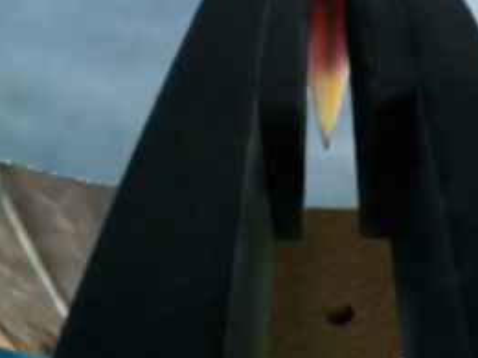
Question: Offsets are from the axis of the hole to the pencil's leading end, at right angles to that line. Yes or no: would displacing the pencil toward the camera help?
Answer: No

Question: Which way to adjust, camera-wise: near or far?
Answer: Far.

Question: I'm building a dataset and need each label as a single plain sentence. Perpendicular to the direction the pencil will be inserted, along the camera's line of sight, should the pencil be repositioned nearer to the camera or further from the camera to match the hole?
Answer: It should be repositioned further from the camera.

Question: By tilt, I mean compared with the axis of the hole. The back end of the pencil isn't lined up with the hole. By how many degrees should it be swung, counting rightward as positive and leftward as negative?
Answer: -4.7°

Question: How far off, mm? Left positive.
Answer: -0.7 mm
